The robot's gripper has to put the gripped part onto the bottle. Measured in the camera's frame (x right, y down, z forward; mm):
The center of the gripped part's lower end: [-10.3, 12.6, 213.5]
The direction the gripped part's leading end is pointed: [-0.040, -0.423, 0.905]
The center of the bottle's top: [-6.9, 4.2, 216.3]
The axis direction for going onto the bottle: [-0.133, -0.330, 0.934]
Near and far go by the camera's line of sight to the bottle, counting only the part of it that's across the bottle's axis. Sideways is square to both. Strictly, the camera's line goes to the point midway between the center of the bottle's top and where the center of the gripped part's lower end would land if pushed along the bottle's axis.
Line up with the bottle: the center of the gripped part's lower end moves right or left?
right
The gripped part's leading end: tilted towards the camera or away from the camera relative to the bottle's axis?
towards
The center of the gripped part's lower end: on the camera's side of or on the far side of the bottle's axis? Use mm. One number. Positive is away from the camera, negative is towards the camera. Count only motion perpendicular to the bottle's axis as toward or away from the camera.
5.9
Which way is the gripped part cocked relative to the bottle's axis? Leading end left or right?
right
